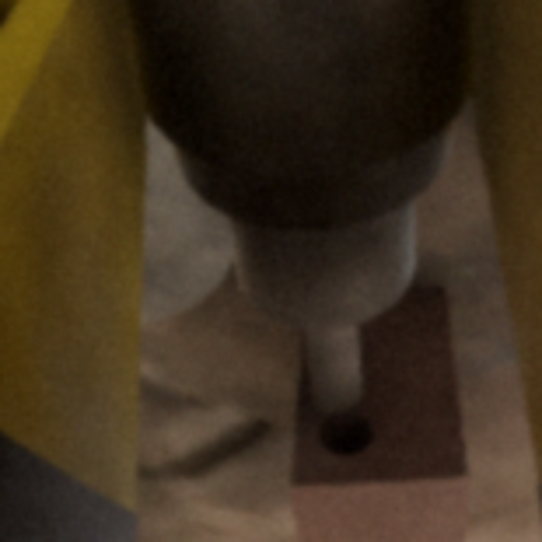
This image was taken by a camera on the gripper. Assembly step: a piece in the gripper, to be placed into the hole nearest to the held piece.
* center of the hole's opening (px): [346, 434]
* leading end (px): [337, 397]
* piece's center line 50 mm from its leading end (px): [317, 175]
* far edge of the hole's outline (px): [344, 415]
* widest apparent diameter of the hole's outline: 56 px
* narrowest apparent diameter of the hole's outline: 39 px
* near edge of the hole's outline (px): [347, 454]
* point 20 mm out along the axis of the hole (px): [339, 354]
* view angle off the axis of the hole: 36 degrees
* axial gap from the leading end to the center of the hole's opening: 1.6 mm
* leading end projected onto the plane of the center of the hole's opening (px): [338, 402]

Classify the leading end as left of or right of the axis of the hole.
left

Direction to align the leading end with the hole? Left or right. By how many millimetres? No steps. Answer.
right, 0.7 mm

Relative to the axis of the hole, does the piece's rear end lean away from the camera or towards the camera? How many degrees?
towards, 5 degrees

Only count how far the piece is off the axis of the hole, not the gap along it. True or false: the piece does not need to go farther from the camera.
True

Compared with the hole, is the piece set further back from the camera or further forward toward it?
Further back
